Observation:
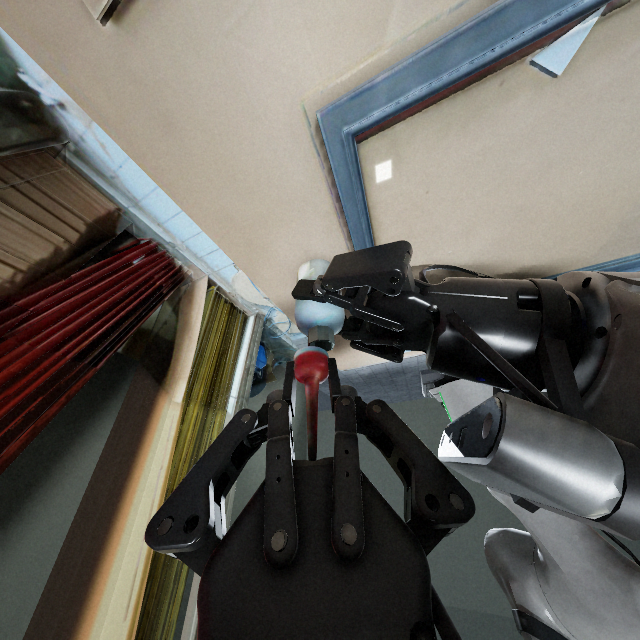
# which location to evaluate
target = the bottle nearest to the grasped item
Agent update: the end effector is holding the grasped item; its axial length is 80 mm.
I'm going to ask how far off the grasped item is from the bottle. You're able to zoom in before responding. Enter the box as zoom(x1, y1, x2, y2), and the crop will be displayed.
zoom(190, 290, 380, 480)
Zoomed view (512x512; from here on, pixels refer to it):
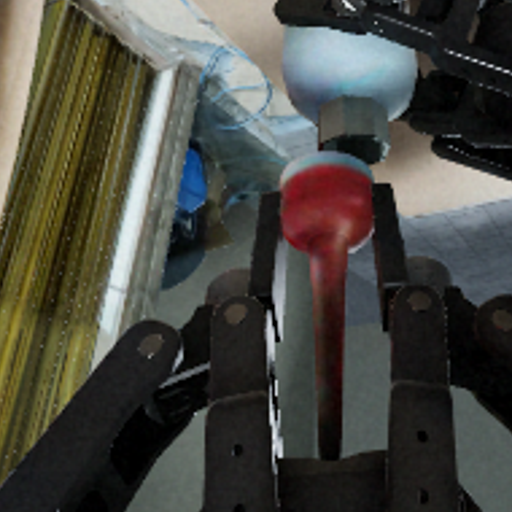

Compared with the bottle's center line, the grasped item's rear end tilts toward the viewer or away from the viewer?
toward

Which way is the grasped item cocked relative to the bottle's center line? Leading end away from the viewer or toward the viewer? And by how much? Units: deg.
away, 14°

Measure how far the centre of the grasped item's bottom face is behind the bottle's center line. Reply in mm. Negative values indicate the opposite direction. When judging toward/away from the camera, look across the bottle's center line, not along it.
0
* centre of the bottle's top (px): (353, 152)
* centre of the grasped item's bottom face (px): (327, 182)
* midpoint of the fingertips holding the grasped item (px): (327, 208)
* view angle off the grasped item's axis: 51°
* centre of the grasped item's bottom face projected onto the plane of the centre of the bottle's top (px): (326, 153)
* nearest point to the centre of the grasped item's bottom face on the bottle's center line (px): (354, 181)
